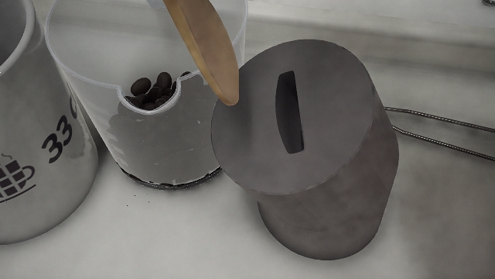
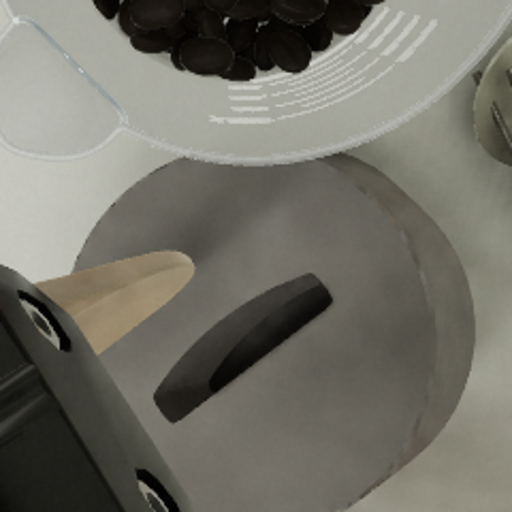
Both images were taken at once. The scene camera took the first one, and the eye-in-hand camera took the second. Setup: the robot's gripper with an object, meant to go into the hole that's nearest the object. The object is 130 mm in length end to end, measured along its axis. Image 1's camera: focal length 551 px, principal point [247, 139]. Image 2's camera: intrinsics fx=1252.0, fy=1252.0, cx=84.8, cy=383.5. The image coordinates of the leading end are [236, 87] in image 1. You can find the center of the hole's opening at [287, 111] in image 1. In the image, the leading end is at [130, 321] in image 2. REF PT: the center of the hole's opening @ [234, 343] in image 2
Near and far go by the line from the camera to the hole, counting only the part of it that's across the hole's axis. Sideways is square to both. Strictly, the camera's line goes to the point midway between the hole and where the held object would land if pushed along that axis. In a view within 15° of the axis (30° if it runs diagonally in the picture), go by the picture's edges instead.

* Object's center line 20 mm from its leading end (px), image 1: [211, 47]
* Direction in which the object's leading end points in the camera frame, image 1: [0.37, 0.53, 0.76]
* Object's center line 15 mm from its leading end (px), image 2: [100, 321]
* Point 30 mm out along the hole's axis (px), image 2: [170, 355]
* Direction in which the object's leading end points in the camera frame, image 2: [0.30, -0.05, 0.95]
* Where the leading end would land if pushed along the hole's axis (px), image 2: [193, 315]
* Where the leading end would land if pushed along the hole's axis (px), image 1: [267, 124]
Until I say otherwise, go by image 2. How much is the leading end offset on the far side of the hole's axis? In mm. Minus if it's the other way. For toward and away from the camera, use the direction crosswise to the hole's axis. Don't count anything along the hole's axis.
6.5
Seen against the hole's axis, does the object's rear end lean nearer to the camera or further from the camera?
Nearer
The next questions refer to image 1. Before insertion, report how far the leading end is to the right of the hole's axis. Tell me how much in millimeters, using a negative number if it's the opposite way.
-8.5
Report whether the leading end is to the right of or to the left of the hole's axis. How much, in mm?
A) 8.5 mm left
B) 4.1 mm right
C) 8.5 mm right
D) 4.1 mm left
A
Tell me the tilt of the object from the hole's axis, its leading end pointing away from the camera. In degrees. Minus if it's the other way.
-5
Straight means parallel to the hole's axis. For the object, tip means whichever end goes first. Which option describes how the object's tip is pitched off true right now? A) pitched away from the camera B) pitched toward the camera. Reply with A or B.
B
